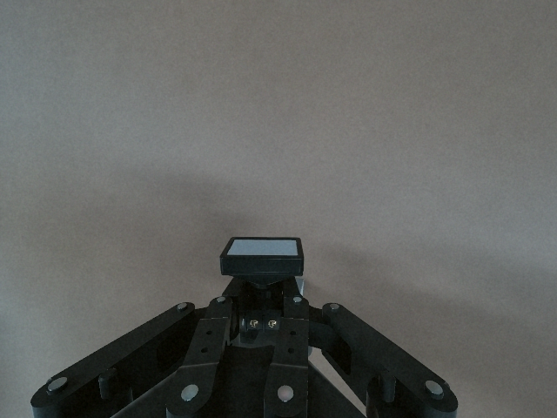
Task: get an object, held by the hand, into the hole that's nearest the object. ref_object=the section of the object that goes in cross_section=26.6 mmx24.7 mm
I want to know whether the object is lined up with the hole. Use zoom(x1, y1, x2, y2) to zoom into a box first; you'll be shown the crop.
zoom(170, 200, 320, 350)
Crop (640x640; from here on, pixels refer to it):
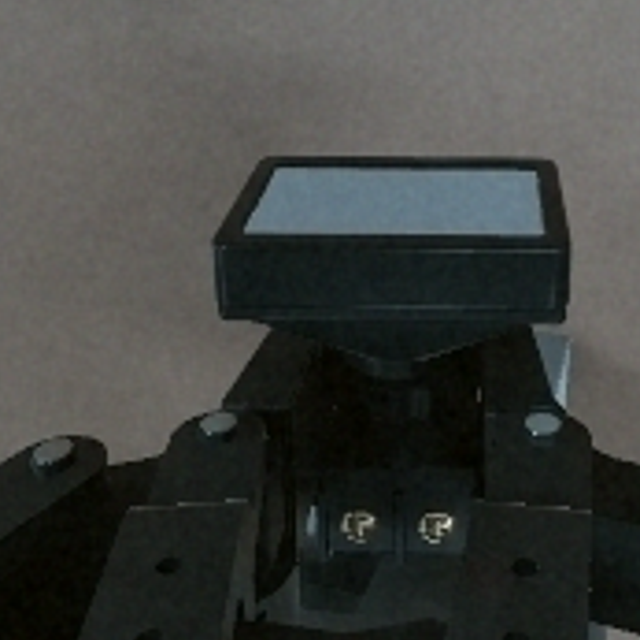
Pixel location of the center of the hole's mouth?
(295, 549)
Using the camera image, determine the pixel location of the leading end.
(405, 512)
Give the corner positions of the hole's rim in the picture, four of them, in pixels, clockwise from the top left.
(248, 492), (399, 522), (352, 619), (175, 580)
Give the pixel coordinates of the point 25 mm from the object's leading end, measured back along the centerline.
(403, 385)
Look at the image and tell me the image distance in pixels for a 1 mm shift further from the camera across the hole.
3.6
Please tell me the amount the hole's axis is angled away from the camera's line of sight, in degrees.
58
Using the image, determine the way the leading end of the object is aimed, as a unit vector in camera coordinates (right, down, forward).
[0.00, 0.96, 0.26]
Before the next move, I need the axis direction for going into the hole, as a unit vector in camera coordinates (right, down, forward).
[-0.08, 1.00, 0.05]
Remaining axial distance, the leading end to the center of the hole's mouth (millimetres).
5.7 mm
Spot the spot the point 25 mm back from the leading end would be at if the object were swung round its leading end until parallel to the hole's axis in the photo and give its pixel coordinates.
(417, 369)
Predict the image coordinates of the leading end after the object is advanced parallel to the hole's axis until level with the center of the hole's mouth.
(403, 544)
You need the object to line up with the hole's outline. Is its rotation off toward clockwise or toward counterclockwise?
It's off toward counterclockwise.
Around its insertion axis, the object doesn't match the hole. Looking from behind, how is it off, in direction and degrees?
Counter-clockwise by 11°
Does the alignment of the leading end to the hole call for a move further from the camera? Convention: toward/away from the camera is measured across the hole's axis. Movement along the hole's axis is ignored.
no
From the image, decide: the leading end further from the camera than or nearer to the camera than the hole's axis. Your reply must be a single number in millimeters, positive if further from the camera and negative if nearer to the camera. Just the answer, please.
2.5
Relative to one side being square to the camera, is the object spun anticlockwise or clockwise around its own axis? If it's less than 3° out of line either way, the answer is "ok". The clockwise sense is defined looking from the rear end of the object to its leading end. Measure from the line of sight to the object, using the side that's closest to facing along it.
clockwise
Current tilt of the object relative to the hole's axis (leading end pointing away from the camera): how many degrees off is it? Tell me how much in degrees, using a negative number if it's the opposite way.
12
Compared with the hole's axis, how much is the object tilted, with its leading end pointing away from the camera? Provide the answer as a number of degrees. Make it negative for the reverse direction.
12
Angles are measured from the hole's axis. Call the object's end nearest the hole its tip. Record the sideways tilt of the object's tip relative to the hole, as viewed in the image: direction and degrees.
Right, 6°
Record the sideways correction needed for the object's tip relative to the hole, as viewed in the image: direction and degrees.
Left, 6°
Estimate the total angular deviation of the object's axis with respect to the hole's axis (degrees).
13
